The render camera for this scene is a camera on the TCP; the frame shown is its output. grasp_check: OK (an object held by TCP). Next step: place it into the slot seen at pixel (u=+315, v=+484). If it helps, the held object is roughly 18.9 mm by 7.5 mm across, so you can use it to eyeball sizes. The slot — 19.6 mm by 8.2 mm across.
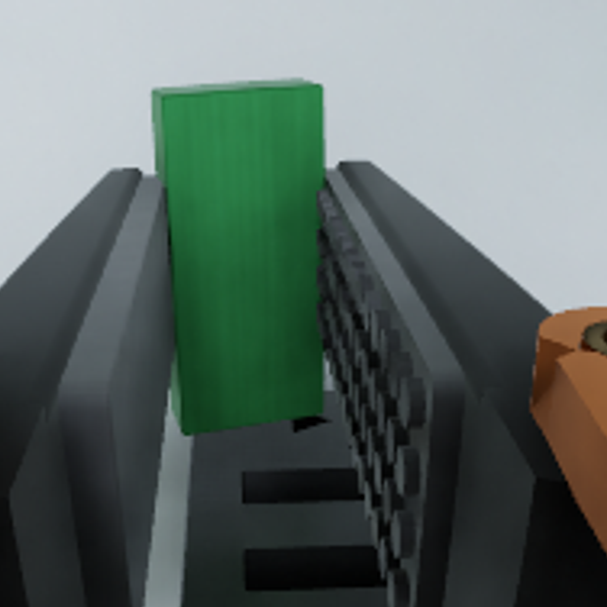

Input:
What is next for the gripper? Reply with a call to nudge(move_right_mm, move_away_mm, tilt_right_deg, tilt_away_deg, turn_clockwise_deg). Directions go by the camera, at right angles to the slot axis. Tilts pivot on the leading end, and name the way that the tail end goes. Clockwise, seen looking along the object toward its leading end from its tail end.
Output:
nudge(9.0, -3.2, 0, 0, 15)
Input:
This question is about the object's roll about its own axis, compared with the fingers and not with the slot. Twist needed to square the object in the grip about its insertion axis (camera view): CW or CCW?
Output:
CW
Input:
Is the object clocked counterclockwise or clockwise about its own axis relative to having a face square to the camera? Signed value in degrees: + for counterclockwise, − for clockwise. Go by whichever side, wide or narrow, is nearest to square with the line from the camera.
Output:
15
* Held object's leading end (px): [247, 413]
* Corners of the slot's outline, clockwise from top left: [241, 470], [383, 466], [393, 499], [242, 504]
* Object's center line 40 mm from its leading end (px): [237, 106]
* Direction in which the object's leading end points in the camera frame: [0.05, 0.88, 0.46]
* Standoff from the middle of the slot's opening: 8.9 mm
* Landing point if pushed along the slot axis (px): [248, 471]
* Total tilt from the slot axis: 1°
